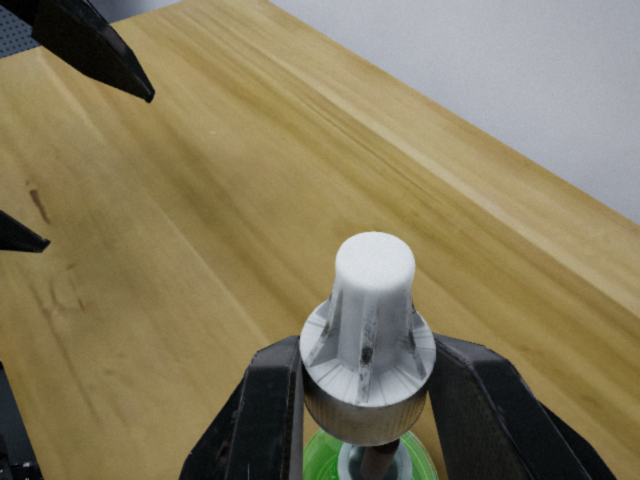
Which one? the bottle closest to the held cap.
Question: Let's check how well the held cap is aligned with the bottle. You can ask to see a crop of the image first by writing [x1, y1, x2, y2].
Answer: [250, 240, 490, 480]
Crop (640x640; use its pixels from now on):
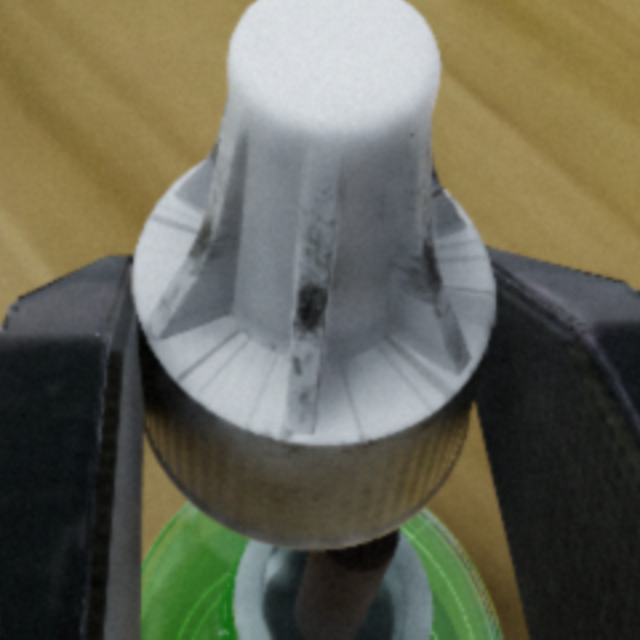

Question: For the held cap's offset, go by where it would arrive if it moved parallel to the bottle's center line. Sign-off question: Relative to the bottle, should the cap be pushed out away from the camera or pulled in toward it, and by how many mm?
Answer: In toward the camera, 7.8 mm

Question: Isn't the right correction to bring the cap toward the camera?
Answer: Yes

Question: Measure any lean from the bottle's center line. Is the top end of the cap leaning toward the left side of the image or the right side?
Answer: Left side

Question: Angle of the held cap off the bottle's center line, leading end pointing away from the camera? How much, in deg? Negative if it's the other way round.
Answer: -6
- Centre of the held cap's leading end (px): [301, 383]
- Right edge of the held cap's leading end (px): [466, 432]
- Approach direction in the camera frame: [0.00, 0.64, 0.77]
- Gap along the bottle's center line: 6.8 mm
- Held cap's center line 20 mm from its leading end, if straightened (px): [321, 277]
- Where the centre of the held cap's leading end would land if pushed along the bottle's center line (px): [296, 412]
